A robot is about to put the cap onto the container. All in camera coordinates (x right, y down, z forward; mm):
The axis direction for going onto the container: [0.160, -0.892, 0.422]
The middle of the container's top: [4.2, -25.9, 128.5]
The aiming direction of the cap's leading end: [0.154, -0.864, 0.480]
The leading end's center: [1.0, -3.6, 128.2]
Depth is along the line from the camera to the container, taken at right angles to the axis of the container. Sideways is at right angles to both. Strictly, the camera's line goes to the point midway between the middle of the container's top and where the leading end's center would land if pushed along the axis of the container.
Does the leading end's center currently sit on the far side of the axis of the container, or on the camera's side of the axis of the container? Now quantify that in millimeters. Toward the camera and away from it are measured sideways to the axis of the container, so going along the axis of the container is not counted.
Far side, 9 mm
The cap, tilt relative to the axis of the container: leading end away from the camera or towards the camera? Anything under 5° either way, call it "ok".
ok
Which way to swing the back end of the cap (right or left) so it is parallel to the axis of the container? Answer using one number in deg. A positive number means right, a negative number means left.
0
